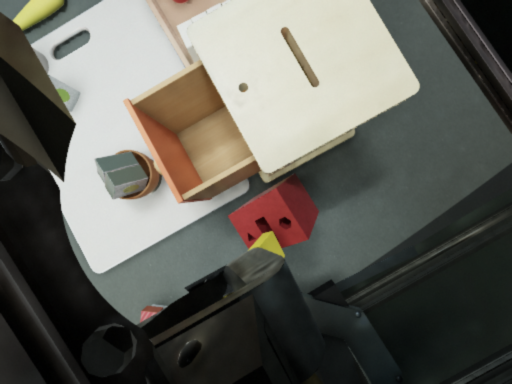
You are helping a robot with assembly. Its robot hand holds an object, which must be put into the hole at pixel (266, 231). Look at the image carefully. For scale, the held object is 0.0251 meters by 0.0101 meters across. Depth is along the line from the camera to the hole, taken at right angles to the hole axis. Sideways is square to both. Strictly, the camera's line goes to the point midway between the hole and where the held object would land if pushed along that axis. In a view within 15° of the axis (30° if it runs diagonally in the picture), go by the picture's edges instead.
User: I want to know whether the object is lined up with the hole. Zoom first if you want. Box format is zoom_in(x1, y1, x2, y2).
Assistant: zoom_in(230, 190, 330, 290)
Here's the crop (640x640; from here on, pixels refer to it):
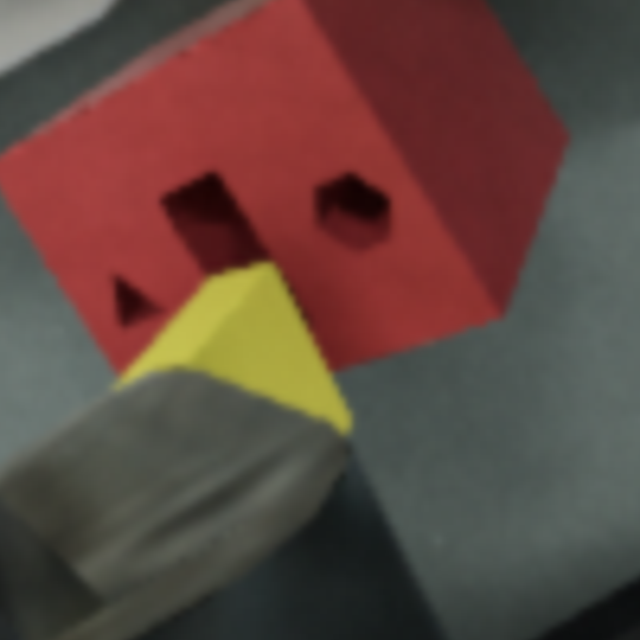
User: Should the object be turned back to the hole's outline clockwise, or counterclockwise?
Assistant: counterclockwise
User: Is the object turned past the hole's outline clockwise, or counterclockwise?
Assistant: clockwise
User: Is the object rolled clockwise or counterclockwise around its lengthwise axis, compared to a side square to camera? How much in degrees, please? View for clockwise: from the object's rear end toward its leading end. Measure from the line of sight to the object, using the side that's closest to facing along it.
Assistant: clockwise, 34°
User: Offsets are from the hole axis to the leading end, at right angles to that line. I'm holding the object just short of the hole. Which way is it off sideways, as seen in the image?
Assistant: Right.
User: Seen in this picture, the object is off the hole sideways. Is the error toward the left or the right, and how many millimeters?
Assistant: Toward the right, 12.3 mm
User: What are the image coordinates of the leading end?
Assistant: [284, 344]
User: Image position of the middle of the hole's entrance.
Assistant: [234, 262]
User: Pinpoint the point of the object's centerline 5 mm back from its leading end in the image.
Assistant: [269, 365]
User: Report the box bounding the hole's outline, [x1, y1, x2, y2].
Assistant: [155, 169, 316, 351]
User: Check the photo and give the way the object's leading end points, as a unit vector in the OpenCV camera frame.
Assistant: [0.48, -0.30, 0.82]
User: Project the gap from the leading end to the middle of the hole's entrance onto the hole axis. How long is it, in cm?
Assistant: 1.18 cm
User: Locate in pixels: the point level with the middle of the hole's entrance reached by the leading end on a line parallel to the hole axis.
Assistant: [314, 298]
